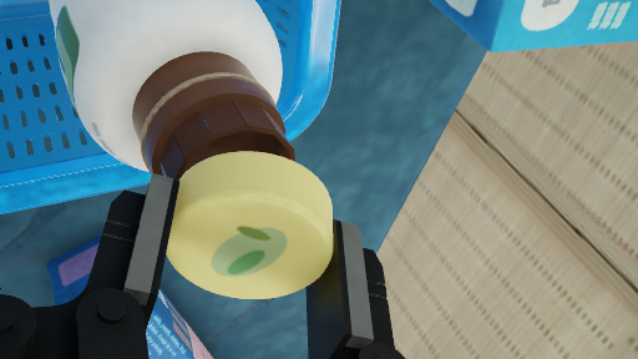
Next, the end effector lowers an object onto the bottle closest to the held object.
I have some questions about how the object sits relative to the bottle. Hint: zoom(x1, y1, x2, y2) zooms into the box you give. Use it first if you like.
zoom(110, 69, 400, 359)
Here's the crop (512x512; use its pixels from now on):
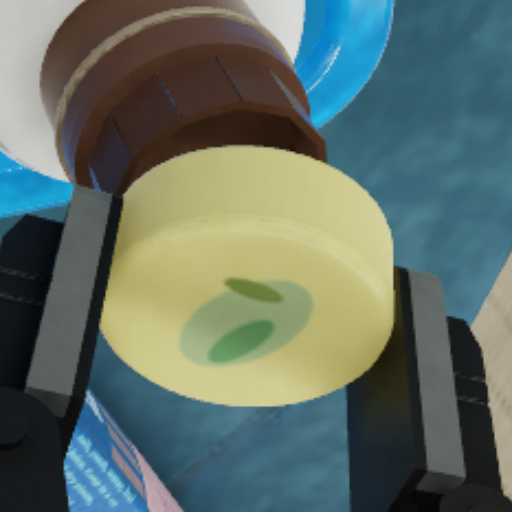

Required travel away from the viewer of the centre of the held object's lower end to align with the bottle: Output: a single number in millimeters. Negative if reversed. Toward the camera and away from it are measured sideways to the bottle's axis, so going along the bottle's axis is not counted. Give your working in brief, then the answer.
Leading end at (252, 243), bottle at (223, 196)
Gap along the axis ≈ 10.9 mm
Pushed straight on, it lands at (226, 195)
Its miss has a component of 0.7 px away from the viewer
Scale that way ≈ 4.8 px/mm
Offset = 0.7 / 4.8 = 0.1 mm
Final answer: -0.1

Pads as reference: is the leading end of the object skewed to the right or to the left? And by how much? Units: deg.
0°

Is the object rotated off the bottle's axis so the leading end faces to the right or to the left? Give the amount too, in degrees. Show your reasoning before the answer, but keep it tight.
Leading end at (252, 243)
10 mm back along its center line: (247, 297)
If it were straight, that would be at (277, 289)
The difference has a component of 30.3 px to the left
At about 7.33 px/mm, that's 30.3 / 7.33 = 4.1 mm
Its rear end leans asin(4.1 / 10) = 24° that way, so its leading end points to the right
Final answer: right, 24°

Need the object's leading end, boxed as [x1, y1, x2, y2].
[110, 140, 392, 330]

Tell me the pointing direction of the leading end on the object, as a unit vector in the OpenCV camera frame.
[0.00, -0.71, 0.70]

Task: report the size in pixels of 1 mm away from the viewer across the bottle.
4.8
